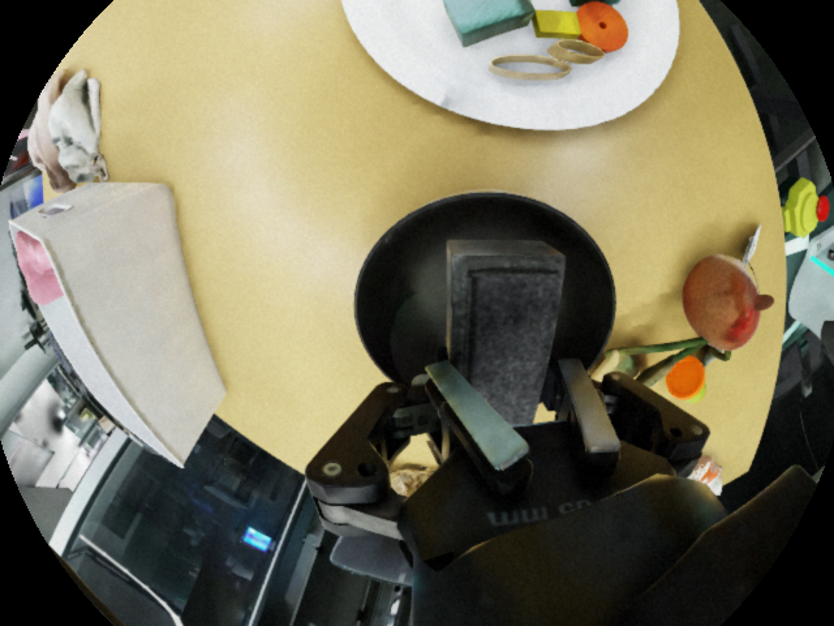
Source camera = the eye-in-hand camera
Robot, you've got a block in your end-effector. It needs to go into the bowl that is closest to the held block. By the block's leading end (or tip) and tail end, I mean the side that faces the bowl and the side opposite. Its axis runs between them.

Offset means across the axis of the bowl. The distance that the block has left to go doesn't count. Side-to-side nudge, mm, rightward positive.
-2 mm
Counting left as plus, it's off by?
-2 mm
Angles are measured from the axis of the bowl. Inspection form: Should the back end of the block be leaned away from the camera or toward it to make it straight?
The back end should be leaned 9° away from the camera.
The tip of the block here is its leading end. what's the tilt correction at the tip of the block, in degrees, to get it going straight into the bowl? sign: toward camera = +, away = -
+9°
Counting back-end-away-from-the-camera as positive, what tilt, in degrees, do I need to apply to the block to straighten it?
9 degrees
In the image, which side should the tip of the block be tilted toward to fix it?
Right
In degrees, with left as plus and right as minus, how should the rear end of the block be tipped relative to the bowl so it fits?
+9°
